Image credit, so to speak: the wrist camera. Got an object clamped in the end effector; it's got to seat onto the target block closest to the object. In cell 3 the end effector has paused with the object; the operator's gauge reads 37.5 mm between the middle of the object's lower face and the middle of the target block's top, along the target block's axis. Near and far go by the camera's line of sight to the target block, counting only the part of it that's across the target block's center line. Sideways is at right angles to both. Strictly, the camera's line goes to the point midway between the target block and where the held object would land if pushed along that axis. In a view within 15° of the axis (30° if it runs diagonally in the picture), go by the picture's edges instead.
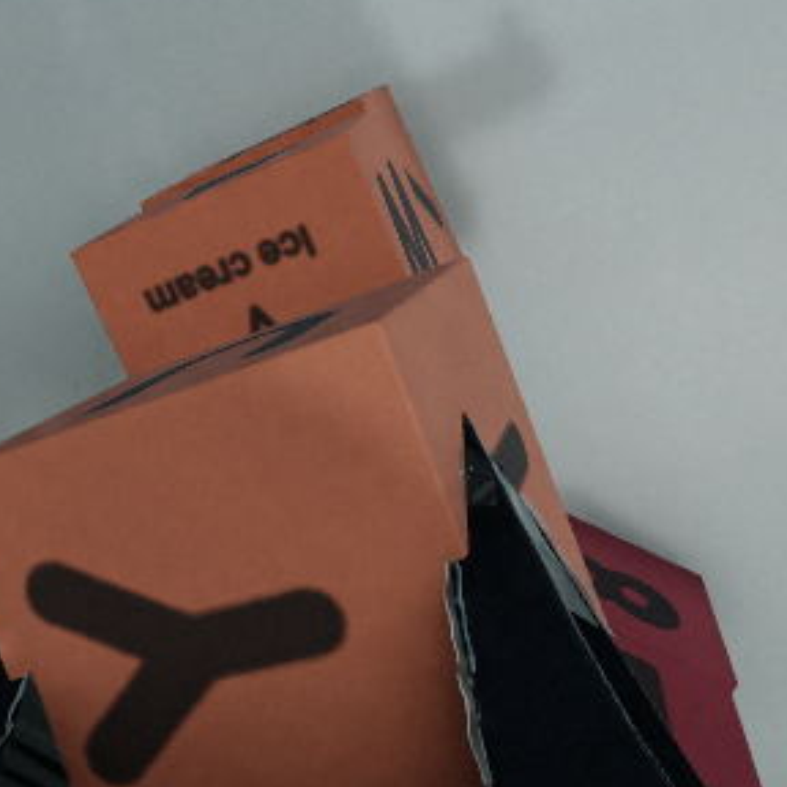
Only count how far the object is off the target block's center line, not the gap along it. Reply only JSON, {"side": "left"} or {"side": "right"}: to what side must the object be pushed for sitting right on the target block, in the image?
{"side": "left"}

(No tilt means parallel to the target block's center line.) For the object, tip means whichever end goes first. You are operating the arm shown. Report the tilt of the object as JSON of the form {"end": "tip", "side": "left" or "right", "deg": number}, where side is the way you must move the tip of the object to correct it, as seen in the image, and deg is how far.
{"end": "tip", "side": "left", "deg": 9}

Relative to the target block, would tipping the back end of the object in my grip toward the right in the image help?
Yes

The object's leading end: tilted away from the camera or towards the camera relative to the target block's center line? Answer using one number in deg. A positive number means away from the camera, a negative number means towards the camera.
1

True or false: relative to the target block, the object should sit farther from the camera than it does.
False

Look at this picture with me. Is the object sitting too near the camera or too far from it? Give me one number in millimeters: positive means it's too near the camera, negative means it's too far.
-2 mm

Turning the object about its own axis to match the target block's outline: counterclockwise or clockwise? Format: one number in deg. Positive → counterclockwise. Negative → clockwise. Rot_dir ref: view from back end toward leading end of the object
1
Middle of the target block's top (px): (265,335)
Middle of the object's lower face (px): (358,495)
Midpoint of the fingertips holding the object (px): (272,500)
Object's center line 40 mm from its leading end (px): (262,612)
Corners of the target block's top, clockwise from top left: (66,252), (346,129), (471,421), (193,521)
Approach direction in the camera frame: [0.19, -0.24, 0.95]
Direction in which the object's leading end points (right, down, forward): [0.31, -0.15, 0.94]
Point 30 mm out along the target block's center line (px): (225,391)
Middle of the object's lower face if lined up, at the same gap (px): (213,408)
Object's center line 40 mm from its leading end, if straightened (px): (312,646)
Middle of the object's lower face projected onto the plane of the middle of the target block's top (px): (385,406)
